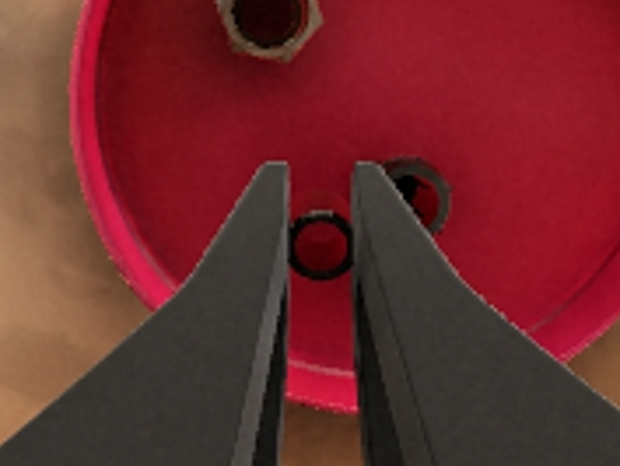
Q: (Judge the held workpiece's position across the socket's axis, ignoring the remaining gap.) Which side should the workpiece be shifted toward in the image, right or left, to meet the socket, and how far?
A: Right, 17.3 mm
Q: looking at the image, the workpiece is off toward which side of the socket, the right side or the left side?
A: the left side
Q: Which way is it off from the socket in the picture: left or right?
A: Left
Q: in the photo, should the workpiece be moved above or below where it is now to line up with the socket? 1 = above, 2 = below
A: 2
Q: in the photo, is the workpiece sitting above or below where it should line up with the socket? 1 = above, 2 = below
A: 1
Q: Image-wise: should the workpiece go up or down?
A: Down
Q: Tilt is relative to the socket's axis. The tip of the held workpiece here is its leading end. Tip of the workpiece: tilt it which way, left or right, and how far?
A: 6° to the left
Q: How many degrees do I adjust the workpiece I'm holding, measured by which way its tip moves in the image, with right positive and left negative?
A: -6°
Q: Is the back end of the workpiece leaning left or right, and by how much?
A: Left, 6°
